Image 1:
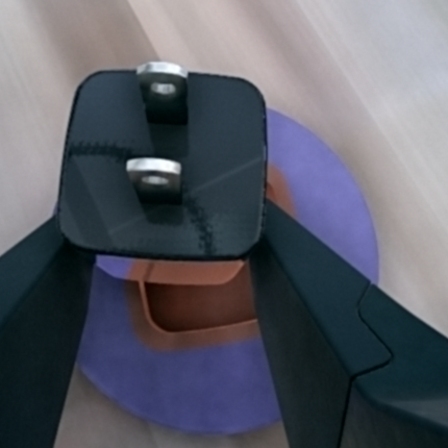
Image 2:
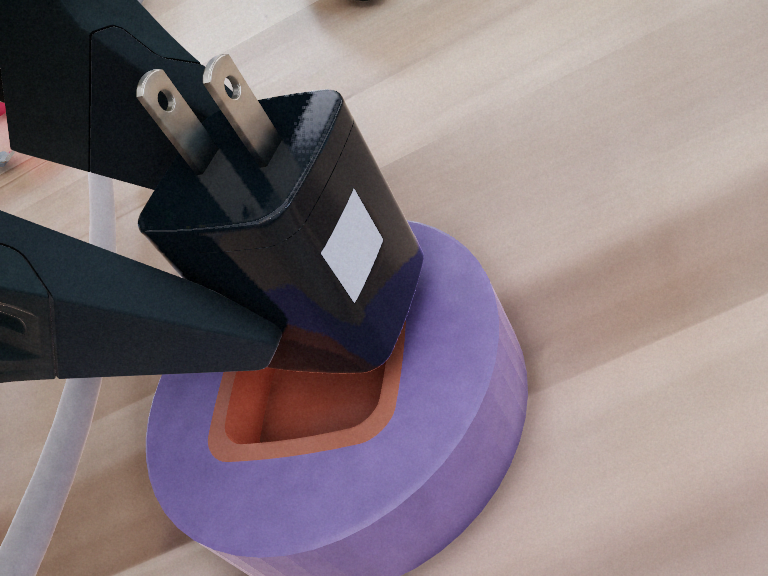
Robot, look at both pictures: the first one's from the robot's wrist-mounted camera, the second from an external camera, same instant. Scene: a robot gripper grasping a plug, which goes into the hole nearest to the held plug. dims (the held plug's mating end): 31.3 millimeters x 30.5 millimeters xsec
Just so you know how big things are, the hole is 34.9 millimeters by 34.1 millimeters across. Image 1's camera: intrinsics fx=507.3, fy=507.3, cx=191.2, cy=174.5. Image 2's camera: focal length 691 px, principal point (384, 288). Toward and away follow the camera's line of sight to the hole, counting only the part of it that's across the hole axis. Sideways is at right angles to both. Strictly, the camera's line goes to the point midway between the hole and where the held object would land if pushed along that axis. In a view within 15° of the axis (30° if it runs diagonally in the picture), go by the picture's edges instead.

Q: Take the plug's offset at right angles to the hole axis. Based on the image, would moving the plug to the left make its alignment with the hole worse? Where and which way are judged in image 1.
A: Yes
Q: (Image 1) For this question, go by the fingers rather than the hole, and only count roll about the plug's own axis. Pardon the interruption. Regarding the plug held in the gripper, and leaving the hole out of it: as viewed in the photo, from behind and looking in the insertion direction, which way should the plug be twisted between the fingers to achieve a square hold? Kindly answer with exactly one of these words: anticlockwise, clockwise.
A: anticlockwise
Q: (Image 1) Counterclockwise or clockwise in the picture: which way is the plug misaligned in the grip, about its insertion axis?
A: clockwise
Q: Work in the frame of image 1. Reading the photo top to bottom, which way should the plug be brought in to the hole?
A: Toward the bottom
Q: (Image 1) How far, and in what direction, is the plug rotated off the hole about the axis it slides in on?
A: 13 degrees clockwise
